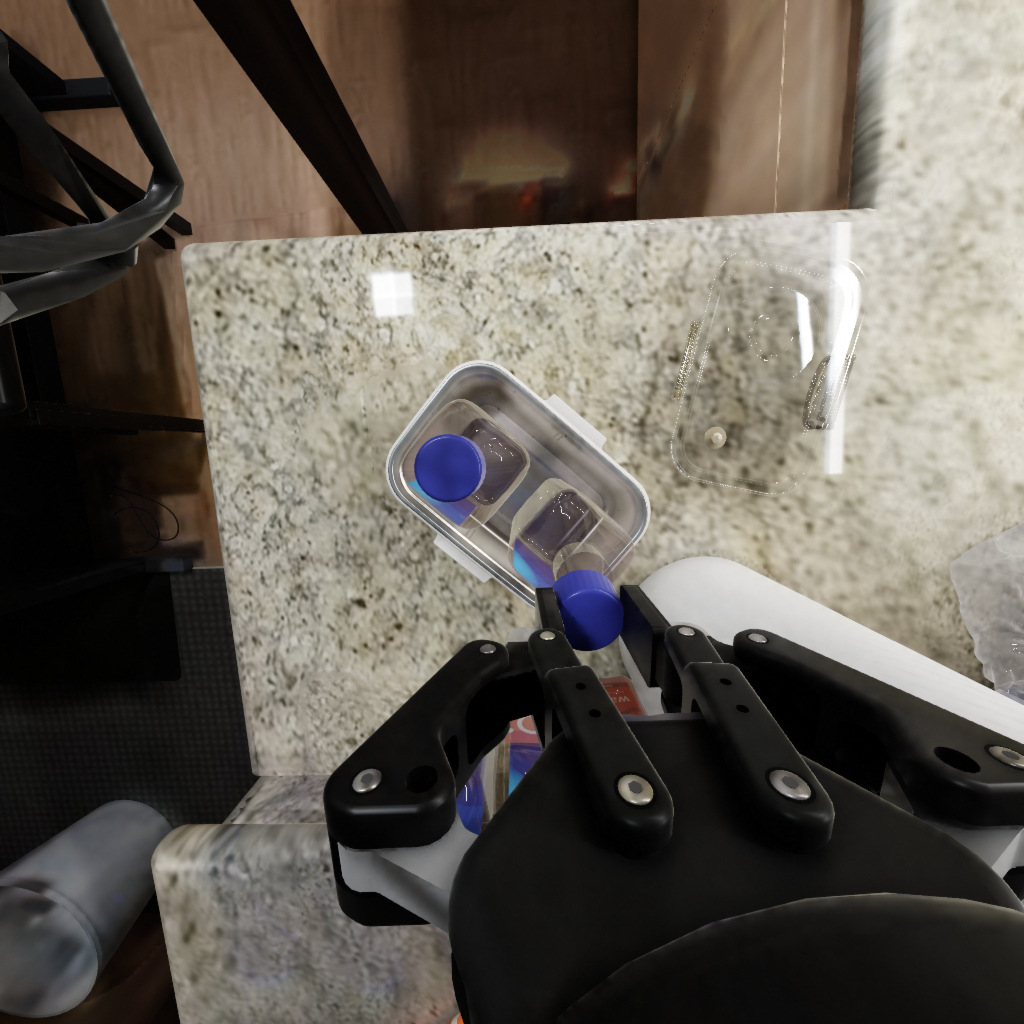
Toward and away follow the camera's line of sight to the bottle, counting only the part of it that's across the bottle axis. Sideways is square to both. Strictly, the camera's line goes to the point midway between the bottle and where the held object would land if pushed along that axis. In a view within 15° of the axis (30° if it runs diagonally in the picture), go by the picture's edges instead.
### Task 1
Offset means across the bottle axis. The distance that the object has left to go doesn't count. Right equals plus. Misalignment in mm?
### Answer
-5 mm
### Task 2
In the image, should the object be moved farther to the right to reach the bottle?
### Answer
Yes
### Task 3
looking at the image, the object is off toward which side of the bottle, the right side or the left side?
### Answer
the left side
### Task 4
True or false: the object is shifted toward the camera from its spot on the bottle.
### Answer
False
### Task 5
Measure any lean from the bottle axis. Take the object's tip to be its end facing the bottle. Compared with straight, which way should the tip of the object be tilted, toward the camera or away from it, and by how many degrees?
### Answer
Away from the camera, 10°
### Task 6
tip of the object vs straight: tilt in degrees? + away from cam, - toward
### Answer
-10°
